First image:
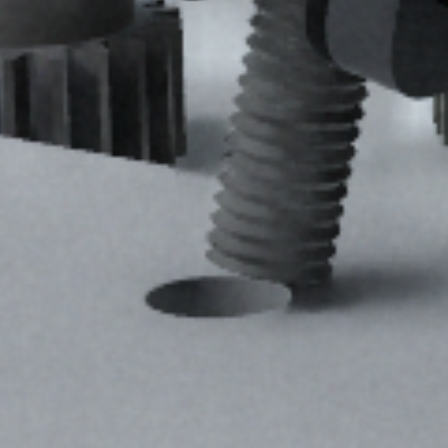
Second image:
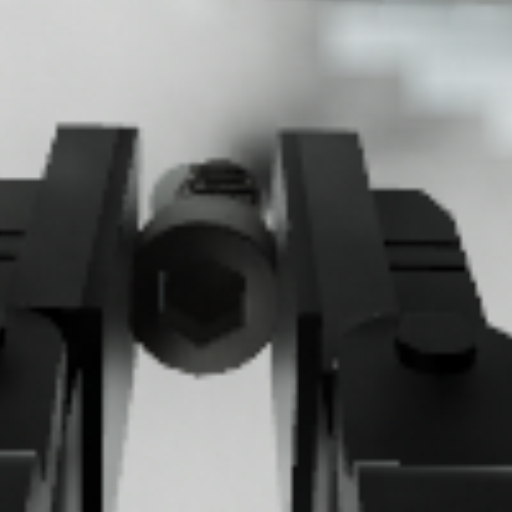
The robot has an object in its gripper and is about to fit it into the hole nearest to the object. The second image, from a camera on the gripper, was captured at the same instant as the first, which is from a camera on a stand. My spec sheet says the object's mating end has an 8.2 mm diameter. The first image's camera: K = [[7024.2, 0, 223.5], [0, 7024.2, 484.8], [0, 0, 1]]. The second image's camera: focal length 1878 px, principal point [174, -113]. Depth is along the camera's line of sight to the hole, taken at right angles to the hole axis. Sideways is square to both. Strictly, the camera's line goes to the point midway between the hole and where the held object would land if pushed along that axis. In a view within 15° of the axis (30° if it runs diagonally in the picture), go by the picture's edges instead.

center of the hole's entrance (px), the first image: [218, 295]
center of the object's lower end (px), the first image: [267, 264]
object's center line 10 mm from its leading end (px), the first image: [297, 112]
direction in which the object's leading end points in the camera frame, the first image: [-0.19, 0.94, 0.29]
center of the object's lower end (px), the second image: [218, 200]
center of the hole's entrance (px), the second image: [196, 207]
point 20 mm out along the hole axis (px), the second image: [145, 305]
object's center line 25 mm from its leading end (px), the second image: [203, 286]
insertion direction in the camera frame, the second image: [0.23, -0.26, 0.94]
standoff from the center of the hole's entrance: 1.9 mm
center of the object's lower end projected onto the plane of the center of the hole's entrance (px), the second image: [222, 192]
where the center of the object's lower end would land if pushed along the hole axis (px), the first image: [268, 293]

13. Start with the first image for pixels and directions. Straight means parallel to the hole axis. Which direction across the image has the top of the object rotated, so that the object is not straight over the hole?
Right

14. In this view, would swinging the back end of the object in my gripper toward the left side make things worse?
No

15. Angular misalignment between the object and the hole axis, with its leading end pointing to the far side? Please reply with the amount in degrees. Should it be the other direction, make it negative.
-1

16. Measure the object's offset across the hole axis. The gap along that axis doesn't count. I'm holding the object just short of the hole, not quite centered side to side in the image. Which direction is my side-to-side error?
Rightward.

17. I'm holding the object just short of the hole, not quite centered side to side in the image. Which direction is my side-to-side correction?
Leftward.
